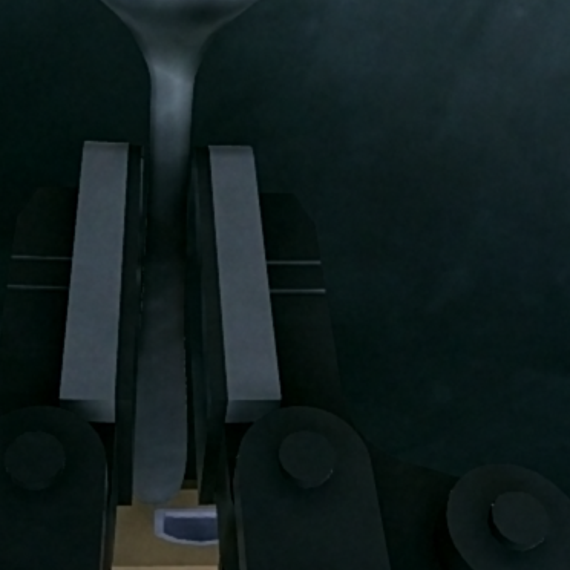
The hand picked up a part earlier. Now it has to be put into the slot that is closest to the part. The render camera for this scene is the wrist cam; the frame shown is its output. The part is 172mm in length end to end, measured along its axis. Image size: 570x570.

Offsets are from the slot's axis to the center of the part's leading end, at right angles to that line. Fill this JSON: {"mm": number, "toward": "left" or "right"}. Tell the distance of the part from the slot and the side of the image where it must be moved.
{"mm": 9.8, "toward": "right"}

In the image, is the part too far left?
Yes

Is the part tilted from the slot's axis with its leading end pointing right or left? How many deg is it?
1° right

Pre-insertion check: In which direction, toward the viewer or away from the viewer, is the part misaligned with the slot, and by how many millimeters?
Away from the viewer, 2.8 mm

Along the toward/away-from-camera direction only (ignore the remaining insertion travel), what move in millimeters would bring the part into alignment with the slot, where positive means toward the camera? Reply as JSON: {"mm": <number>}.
{"mm": 2.8}

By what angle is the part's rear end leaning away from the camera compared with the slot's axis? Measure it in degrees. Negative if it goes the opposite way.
0
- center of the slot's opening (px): (199, 527)
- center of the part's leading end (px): (155, 500)
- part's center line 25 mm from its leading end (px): (157, 443)
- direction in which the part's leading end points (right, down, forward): [-0.10, 0.57, 0.82]
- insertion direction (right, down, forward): [-0.11, 0.56, 0.82]
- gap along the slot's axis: 3.6 mm
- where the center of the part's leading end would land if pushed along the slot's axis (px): (154, 507)
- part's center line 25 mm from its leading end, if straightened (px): (160, 444)
